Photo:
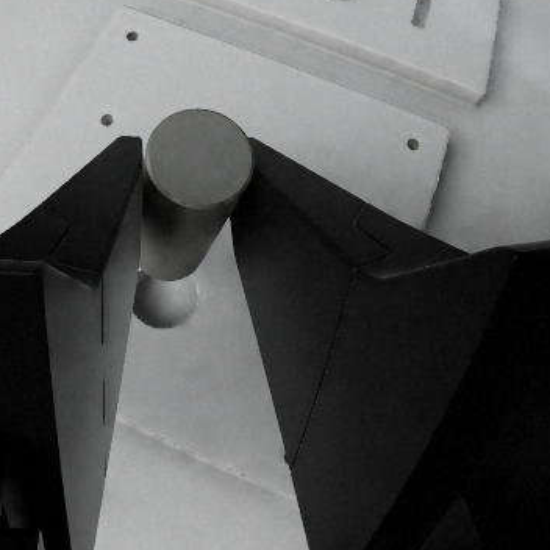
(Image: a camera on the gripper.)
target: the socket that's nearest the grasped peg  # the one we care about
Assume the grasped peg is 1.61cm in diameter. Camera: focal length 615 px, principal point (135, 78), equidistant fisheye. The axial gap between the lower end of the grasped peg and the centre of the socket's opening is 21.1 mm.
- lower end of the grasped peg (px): (168, 246)
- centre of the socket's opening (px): (163, 294)
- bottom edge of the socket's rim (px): (164, 328)
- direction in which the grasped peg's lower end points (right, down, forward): [-0.05, 0.51, 0.86]
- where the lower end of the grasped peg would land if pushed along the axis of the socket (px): (171, 271)
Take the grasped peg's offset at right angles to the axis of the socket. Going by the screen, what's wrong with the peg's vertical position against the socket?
It's high
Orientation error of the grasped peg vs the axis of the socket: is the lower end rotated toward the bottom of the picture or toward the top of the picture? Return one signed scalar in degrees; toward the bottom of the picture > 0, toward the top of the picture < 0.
-3
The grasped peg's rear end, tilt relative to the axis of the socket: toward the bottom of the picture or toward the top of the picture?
down
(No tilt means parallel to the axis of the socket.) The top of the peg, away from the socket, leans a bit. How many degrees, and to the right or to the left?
8° to the right
